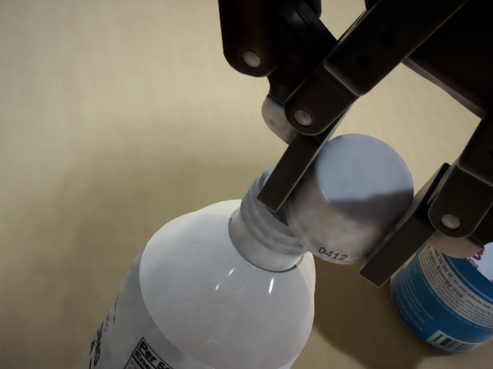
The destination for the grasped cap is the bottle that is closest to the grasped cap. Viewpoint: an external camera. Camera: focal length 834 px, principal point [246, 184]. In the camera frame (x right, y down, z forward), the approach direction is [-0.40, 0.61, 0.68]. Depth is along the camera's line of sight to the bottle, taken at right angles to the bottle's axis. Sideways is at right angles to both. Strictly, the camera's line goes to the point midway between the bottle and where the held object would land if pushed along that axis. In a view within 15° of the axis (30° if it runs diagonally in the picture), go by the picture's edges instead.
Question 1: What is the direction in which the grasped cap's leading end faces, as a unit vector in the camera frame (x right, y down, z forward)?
[-0.25, 0.46, 0.85]

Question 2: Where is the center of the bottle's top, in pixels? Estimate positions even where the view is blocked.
[295, 197]

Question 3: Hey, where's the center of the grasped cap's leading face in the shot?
[336, 214]

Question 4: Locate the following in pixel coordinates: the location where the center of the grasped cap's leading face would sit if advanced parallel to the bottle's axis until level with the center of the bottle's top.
[328, 223]

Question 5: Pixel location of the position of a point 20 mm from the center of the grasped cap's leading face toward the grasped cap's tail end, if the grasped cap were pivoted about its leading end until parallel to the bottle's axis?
[370, 172]

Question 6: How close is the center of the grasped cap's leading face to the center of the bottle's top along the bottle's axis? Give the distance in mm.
4.9 mm

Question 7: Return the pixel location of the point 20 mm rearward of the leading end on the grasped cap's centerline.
[361, 183]

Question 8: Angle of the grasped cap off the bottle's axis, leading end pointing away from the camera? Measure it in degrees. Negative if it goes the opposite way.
16

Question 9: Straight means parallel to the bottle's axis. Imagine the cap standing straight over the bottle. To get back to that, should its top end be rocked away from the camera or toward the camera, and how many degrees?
Away from the camera, 16 degrees.

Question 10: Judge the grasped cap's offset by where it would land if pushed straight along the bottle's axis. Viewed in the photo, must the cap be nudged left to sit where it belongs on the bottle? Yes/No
Yes

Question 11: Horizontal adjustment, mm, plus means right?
-12.6 mm
